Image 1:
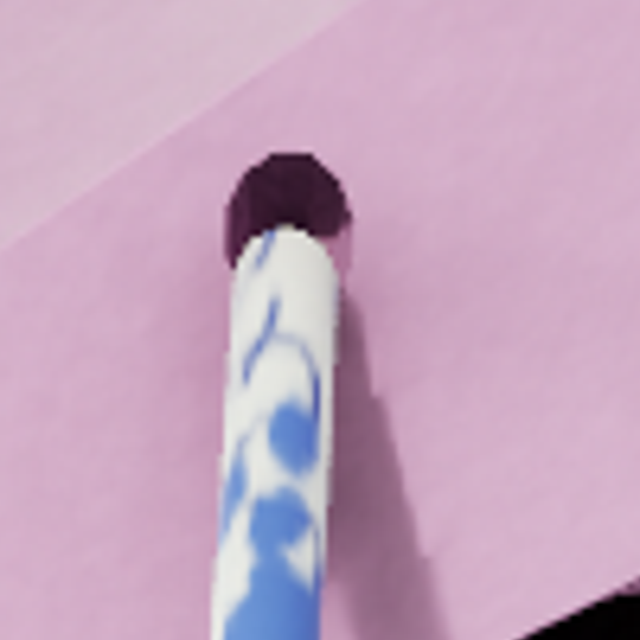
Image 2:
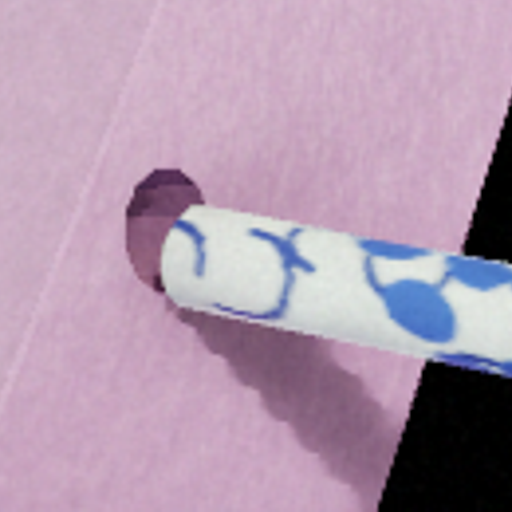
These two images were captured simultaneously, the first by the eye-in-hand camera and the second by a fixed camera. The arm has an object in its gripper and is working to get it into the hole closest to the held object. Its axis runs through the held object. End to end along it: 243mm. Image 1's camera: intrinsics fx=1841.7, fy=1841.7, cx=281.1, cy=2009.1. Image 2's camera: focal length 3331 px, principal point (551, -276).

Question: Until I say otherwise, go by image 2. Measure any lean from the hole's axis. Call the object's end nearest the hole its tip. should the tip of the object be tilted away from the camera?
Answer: yes
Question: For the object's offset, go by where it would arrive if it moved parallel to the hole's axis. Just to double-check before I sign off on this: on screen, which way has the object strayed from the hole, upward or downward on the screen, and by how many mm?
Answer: Downward, 1.7 mm
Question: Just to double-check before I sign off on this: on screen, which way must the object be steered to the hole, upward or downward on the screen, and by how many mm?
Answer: Upward, 1.7 mm
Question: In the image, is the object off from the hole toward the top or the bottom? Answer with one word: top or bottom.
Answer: bottom
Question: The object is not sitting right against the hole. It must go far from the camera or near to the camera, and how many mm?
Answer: Near to the camera, by 0.9 mm.
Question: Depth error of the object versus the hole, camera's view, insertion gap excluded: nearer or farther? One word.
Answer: farther
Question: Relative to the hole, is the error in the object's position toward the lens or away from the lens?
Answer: Away from the lens
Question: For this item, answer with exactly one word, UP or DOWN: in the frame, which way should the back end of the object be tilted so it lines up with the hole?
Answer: UP
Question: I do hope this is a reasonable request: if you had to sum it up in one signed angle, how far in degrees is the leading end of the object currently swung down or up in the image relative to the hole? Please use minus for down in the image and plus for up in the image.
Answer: +11°
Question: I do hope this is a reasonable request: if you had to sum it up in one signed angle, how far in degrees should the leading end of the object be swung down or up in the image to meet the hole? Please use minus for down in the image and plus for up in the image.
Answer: -11°
